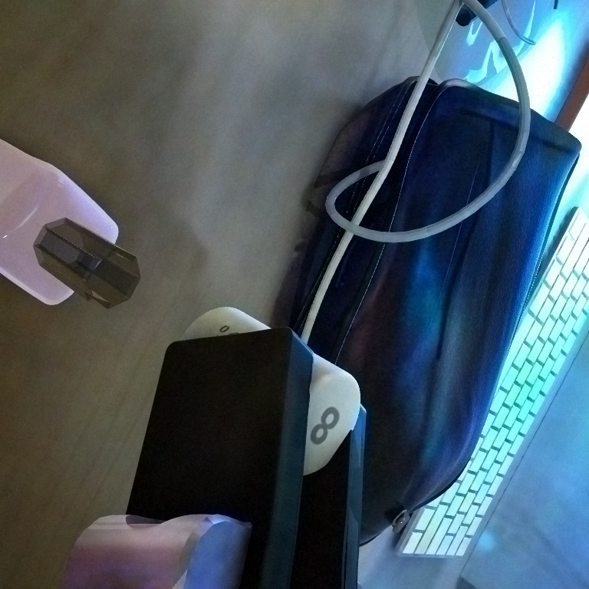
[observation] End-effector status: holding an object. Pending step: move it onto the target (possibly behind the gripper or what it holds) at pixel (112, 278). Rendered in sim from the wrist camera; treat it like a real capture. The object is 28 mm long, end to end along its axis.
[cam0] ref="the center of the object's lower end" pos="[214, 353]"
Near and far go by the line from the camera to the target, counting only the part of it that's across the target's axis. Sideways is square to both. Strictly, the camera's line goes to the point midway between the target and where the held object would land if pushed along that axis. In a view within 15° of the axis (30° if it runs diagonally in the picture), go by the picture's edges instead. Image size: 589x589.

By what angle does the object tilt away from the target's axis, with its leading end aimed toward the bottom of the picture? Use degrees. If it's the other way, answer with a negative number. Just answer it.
1
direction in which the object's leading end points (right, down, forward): [-0.69, -0.33, 0.65]
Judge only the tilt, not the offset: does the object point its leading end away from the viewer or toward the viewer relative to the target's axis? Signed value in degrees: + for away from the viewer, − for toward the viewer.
1
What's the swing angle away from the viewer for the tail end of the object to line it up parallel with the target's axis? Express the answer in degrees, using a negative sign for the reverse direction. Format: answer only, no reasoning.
1
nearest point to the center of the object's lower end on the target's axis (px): [206, 342]
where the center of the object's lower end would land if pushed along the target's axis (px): [120, 289]
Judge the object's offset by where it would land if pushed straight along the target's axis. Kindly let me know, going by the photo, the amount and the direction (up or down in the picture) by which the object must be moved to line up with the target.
Up, 0.8 mm
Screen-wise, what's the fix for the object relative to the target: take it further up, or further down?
Take it further up on the screen.
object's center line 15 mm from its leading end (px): [269, 389]
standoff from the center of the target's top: 33.3 mm
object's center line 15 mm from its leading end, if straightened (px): [269, 391]
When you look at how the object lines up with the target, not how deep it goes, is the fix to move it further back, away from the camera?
No
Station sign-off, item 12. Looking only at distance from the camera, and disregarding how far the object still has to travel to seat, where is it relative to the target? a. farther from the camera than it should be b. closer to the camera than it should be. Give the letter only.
a
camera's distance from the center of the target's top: 13.3 cm
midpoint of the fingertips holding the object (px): [278, 377]
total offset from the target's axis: 3.3 mm
